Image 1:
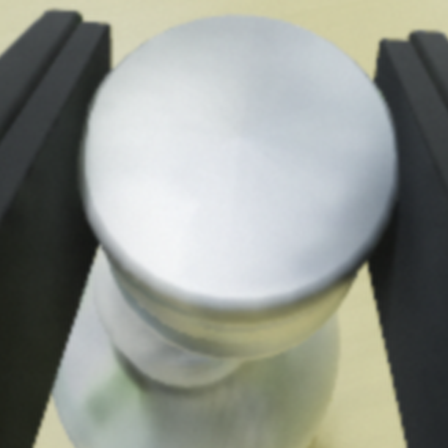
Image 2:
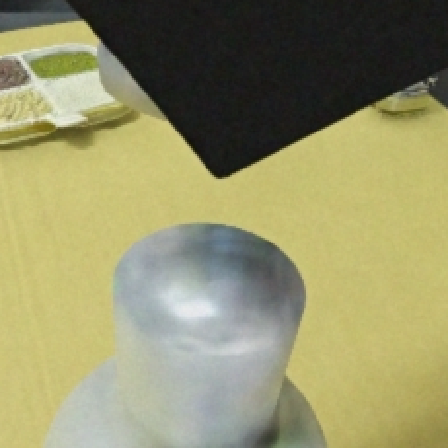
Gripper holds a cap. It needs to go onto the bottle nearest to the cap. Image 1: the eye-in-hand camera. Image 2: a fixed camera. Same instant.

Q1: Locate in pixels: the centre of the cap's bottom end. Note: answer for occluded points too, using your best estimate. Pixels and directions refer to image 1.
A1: [234, 224]
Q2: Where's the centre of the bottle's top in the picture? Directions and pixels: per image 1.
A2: [184, 273]
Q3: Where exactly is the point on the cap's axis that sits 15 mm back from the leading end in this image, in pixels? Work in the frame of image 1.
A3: [238, 171]
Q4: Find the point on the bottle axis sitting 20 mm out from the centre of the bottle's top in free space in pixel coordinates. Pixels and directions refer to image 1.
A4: [177, 236]
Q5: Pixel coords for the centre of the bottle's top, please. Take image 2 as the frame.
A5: [210, 283]
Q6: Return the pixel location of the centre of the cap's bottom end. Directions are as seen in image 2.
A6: [222, 76]
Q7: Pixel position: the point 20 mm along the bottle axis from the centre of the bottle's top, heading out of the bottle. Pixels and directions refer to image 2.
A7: [222, 159]
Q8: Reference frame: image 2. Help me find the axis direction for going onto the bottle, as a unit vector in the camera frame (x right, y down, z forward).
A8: [0.02, 0.69, 0.72]
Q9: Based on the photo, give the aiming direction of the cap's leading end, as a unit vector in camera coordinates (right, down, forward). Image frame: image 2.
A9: [0.08, 0.69, 0.72]
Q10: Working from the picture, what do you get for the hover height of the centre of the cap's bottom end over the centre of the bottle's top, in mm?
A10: 27.5
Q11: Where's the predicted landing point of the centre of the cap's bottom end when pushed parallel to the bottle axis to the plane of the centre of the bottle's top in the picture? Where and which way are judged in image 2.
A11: [207, 250]
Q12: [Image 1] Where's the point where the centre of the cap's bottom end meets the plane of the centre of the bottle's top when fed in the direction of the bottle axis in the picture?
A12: [231, 277]
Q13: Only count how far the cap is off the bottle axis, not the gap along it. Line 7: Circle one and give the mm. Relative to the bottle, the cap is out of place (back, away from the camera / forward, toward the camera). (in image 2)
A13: Back, away from the camera, 6.9 mm
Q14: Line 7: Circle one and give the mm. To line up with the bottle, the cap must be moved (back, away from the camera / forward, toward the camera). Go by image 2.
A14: Forward, toward the camera, 6.9 mm
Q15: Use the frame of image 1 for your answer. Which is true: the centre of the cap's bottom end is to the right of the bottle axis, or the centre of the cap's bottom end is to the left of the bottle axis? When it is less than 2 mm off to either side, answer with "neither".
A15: right
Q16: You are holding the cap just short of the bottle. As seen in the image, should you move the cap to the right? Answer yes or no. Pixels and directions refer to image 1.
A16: No
